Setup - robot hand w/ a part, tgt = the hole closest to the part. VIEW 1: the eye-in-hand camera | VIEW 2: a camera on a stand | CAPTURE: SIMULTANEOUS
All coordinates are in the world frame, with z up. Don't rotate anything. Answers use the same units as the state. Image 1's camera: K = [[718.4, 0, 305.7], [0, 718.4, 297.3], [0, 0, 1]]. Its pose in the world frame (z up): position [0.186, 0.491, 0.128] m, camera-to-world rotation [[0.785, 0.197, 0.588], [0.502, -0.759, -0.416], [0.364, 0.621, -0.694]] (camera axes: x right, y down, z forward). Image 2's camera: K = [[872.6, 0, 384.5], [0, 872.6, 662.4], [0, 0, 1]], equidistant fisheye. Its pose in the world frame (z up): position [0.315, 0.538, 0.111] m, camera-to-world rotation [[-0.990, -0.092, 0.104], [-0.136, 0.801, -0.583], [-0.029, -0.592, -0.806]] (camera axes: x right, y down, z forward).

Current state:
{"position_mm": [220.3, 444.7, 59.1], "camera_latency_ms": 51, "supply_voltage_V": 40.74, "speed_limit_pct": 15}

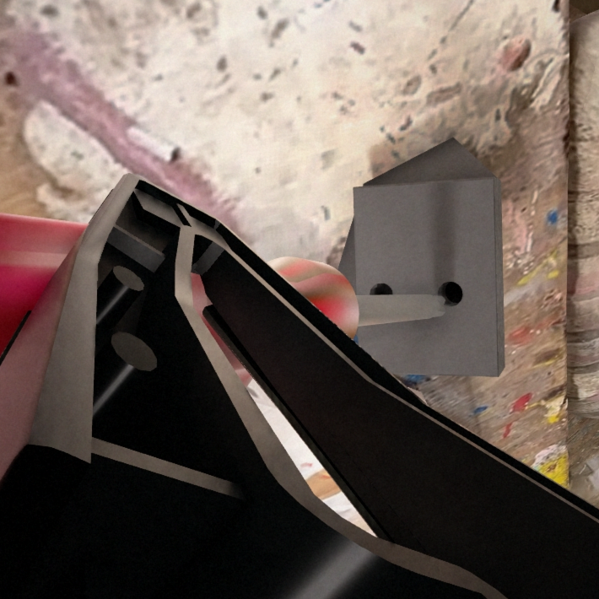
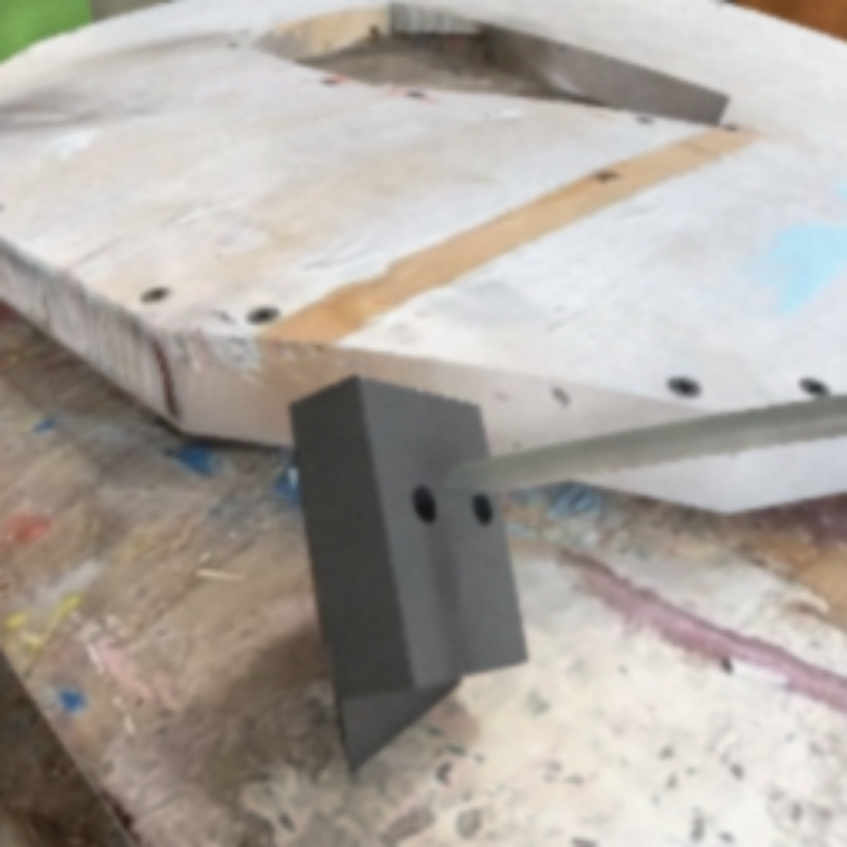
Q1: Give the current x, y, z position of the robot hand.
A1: [220.3, 444.7, 59.1]
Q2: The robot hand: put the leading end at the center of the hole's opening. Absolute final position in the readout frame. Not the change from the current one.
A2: [222.8, 447.8, 57.2]
